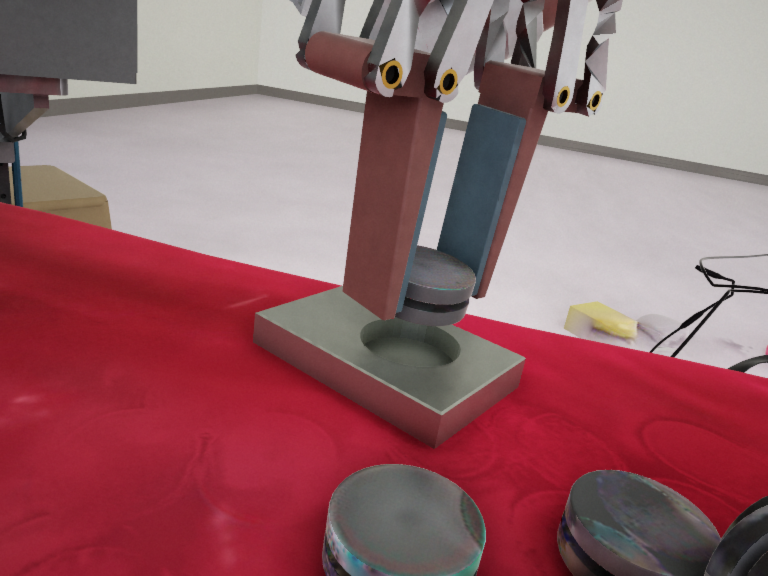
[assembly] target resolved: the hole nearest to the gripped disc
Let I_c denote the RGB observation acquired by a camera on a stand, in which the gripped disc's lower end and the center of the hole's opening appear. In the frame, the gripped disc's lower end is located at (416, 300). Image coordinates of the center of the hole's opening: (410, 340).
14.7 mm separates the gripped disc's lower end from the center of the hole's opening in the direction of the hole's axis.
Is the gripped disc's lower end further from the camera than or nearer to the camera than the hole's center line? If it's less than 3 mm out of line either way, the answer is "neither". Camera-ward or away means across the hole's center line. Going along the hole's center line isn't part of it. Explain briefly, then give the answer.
Lower end at (416, 300), hole at (410, 340)
Gap along the axis ≈ 14.7 mm
Pushed straight in, it lands at (409, 340)
Its miss has a component of 0.6 px further from the camera
Scale that way ≈ 1.32 px/mm
Offset = 0.6 / 1.32 = 0.5 mm
Final answer: neither
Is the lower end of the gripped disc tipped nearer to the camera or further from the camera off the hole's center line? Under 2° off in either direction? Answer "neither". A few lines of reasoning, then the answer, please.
If it were straight, the gripped disc would be seen about 67° from end-on
It's seen about 64° from end-on
Its back end leans 67 - 64 = 3° nearer to the camera, so its lower end points further from the camera
Final answer: Further
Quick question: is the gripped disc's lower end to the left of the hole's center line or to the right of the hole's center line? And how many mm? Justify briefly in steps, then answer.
Lower end at (416, 300), hole at (410, 340)
Gap along the axis ≈ 14.7 mm
Pushed straight in, it lands at (409, 340)
Its miss has a component of 1.4 px to the left
Scale that way ≈ 2.98 px/mm
Offset = 1.4 / 2.98 = 0.5 mm
Final answer: 0.5 mm left
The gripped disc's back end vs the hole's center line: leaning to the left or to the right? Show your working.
Lower end at (416, 300)
10 mm back along its center line: (423, 273)
If it were straight, that would be at (421, 272)
The difference has a component of 2.5 px to the right
At about 3.12 px/mm, that's 2.5 / 3.12 = 0.8 mm
Its back end leans asin(0.8 / 10) = 5° that way, so its lower end points to the left
Final answer: Right
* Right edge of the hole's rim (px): (460, 350)
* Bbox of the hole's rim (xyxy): [360, 318, 460, 366]
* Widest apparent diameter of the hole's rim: 102 px
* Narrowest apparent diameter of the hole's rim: 45 px
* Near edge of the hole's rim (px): (406, 365)
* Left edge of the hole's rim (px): (360, 331)
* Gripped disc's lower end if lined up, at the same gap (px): (417, 301)
